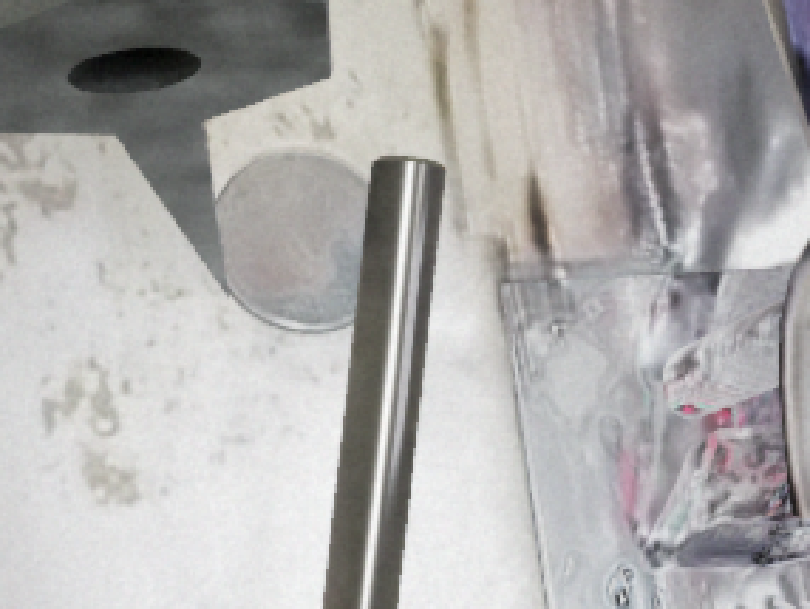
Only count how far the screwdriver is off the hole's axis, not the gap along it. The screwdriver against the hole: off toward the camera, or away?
away
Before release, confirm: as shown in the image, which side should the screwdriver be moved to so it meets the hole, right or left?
Left
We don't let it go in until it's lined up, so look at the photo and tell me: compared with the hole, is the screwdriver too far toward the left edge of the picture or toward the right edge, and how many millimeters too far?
Toward the right edge, 15.2 mm
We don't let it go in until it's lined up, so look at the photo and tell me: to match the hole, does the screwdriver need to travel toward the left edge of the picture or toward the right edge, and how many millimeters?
Toward the left edge, 15.2 mm
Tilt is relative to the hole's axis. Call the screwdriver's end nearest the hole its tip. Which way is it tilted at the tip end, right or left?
right
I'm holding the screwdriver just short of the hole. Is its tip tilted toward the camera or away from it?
Toward the camera.
